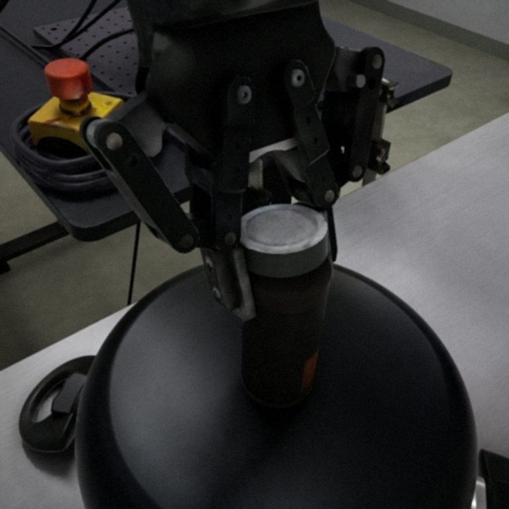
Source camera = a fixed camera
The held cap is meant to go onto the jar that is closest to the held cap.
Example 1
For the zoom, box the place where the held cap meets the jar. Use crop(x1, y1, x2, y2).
crop(230, 200, 390, 360)
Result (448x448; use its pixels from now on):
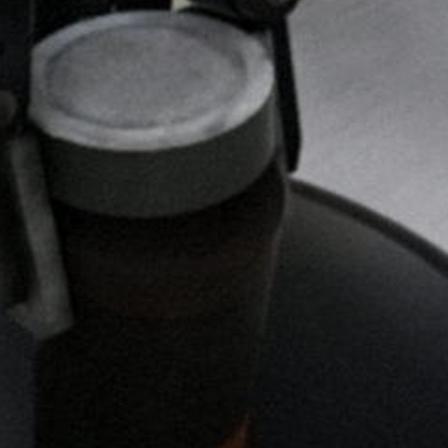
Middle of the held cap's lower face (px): (146, 142)
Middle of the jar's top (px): (161, 185)
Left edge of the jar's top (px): (36, 174)
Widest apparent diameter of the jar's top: 249 px
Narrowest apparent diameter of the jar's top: 171 px
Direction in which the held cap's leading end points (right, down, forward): [0.07, 0.83, 0.56]
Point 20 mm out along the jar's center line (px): (169, 91)
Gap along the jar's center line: 6.5 mm
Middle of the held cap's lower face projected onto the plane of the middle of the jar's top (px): (144, 171)

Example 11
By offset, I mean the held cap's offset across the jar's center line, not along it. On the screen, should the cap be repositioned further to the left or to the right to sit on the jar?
It should be repositioned further to the right.

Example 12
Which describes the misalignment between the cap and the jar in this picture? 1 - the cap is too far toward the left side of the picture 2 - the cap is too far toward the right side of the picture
1

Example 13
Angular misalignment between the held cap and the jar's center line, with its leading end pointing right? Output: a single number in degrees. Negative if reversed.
+7

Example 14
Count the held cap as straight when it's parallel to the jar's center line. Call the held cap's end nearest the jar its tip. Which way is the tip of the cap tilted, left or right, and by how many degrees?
Right, 7 degrees

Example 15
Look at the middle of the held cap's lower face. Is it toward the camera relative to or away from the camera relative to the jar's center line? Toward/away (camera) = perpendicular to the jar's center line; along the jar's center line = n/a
Away

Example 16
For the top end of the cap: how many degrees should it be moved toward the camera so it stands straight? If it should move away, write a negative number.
+8°
